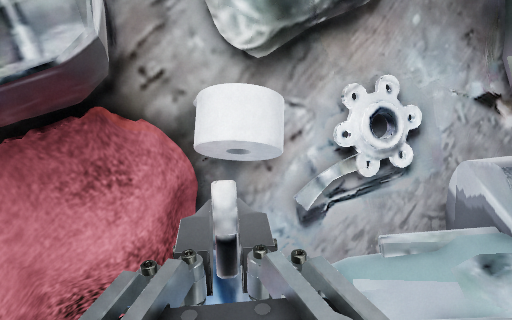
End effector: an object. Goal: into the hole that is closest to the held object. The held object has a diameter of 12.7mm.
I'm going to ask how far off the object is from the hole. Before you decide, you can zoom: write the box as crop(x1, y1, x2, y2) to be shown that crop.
crop(130, 130, 280, 280)
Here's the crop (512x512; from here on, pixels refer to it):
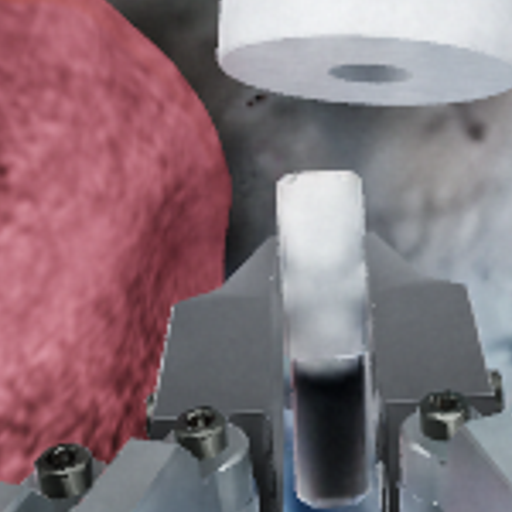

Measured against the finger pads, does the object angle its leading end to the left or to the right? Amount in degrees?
0.4 degrees right

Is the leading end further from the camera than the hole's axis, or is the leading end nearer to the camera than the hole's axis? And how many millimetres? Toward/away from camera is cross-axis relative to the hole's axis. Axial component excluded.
Can't tell exactly from this view: probably between 11 mm nearer and 0 mm. A closer look or another angle would help.

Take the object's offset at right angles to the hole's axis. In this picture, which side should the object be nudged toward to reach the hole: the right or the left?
It should be nudged toward the right.

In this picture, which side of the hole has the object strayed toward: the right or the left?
It has strayed toward the left.

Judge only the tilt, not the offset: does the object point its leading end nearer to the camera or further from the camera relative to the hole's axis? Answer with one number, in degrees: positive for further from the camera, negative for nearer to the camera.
-7.7

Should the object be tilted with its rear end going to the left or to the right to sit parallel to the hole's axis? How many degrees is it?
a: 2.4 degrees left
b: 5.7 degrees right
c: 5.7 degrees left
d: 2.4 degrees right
c

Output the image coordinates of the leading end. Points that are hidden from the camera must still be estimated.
(319, 172)

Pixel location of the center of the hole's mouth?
(370, 73)

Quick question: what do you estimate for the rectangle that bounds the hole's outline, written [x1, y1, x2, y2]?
[327, 63, 413, 83]

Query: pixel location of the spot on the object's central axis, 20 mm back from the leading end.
(325, 305)

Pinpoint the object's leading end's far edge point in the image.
(319, 172)

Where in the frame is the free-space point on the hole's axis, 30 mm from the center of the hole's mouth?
(361, 265)

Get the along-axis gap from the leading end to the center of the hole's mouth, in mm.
16

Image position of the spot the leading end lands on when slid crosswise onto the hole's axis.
(365, 177)

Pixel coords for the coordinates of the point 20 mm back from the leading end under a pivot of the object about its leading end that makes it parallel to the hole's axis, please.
(311, 305)

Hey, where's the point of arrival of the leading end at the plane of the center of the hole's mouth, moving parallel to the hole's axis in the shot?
(325, 66)

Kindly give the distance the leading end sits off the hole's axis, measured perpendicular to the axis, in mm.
8
